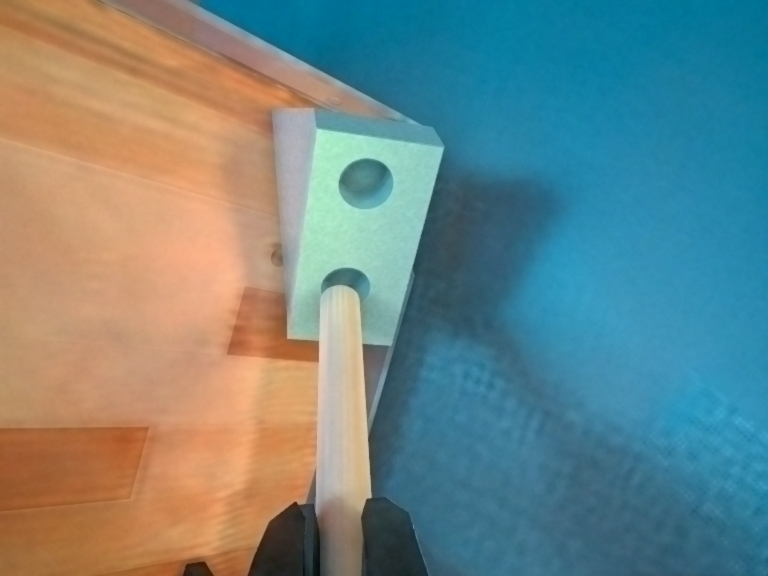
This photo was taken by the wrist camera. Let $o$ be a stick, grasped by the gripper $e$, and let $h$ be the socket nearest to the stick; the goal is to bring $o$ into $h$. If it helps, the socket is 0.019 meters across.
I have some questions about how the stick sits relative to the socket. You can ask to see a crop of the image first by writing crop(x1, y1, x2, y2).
crop(240, 240, 420, 420)
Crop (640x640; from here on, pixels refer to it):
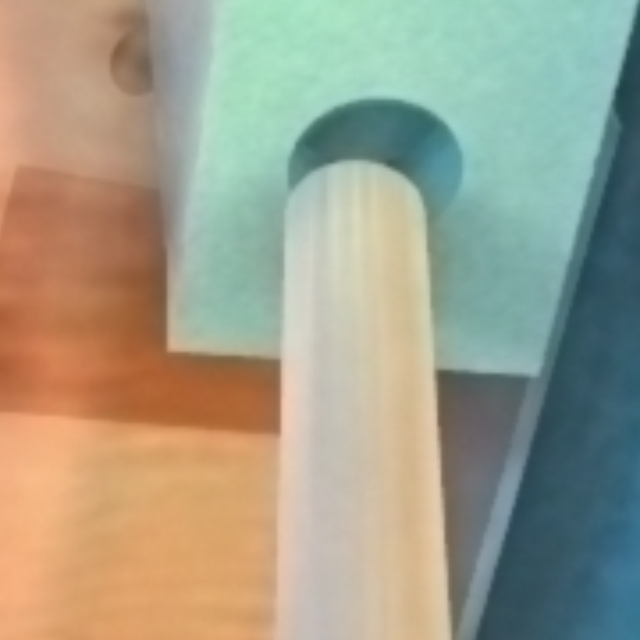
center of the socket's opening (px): (375, 171)
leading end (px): (355, 213)
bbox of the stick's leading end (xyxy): [285, 158, 424, 265]
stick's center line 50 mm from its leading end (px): (356, 571)
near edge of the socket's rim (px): (366, 98)
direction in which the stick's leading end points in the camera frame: [-0.06, -0.62, 0.78]
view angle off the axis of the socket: 35°
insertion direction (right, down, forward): [-0.14, -0.56, 0.82]
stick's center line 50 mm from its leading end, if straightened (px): (397, 541)
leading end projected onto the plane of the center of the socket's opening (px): (354, 203)
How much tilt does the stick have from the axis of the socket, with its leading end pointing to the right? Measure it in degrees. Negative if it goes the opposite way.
5
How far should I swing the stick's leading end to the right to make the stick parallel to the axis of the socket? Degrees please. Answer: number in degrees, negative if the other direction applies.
-5
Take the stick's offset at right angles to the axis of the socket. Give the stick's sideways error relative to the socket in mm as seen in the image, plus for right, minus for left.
-3 mm
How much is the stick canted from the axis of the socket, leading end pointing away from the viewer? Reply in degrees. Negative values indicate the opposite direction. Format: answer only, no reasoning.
-4
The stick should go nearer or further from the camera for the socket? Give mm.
Nearer, 4 mm.
